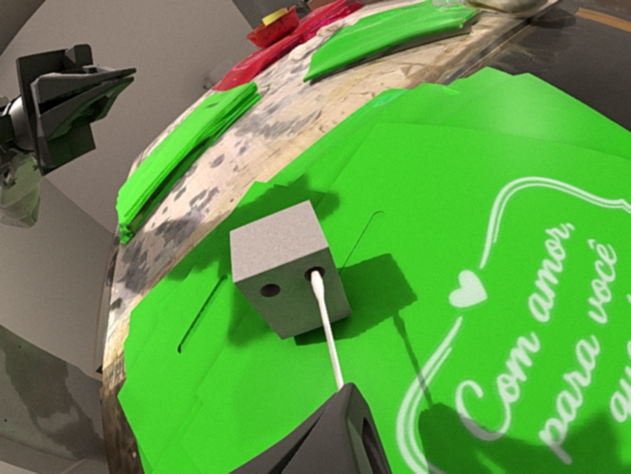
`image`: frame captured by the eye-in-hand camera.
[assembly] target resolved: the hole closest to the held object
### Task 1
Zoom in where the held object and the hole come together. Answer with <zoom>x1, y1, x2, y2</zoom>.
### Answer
<zoom>260, 220, 370, 330</zoom>
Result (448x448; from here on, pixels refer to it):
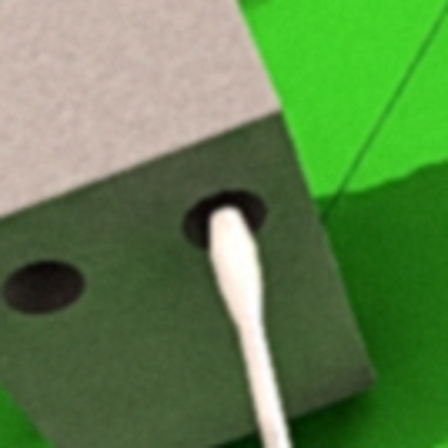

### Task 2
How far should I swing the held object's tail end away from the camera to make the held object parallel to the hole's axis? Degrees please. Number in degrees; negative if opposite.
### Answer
-1.3

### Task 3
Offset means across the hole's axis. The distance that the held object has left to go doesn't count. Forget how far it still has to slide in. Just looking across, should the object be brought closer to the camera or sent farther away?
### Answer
farther away

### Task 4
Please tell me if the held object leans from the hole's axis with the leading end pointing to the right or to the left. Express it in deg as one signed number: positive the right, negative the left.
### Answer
5.0

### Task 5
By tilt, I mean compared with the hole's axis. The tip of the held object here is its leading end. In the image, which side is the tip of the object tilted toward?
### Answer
Right

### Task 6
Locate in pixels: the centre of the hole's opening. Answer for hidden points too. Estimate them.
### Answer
(224, 220)

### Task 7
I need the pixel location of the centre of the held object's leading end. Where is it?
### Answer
(224, 210)

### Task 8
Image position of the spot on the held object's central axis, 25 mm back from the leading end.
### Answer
(267, 401)

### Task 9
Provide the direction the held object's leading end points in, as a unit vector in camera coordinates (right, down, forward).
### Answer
[-0.17, -0.69, 0.71]

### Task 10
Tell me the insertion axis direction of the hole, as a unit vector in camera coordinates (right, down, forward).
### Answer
[-0.25, -0.65, 0.72]

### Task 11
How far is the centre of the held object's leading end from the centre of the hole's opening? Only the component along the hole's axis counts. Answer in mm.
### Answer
1.7 mm

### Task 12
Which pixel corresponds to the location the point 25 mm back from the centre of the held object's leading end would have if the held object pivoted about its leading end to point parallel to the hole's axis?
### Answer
(286, 392)

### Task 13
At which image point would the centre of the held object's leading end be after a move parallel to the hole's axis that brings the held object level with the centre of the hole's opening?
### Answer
(220, 199)

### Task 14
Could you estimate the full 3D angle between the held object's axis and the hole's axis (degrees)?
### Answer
5.1°
